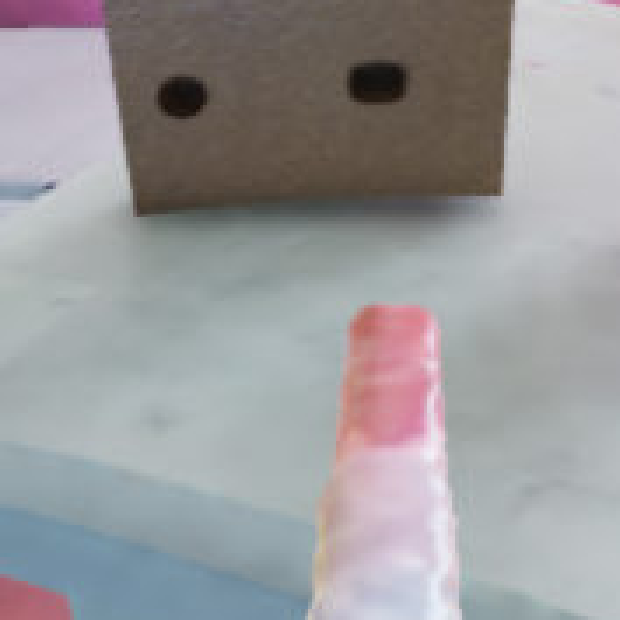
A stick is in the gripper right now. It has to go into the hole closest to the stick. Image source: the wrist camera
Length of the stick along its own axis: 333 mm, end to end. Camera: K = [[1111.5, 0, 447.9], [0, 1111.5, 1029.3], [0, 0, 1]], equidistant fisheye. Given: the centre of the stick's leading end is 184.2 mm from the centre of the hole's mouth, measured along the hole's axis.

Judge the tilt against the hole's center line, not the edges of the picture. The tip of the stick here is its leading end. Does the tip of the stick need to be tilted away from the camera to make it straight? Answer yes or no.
no
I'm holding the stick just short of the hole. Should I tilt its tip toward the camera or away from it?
Toward the camera.
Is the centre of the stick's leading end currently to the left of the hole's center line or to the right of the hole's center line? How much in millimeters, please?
Left, 0.2 mm
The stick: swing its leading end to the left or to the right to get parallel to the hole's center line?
Left
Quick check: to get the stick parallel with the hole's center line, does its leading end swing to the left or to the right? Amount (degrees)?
Left, 2°
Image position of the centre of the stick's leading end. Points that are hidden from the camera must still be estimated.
(394, 335)
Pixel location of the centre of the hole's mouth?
(376, 82)
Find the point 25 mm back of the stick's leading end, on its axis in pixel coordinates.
(391, 385)
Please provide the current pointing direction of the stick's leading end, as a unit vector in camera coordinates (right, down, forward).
[-0.02, -0.87, 0.50]
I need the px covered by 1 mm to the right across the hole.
3.0
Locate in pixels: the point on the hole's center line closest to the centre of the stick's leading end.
(394, 335)
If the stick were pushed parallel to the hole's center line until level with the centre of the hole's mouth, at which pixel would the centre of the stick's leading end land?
(376, 83)
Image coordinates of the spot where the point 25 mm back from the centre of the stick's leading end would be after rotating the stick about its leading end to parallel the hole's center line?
(398, 397)
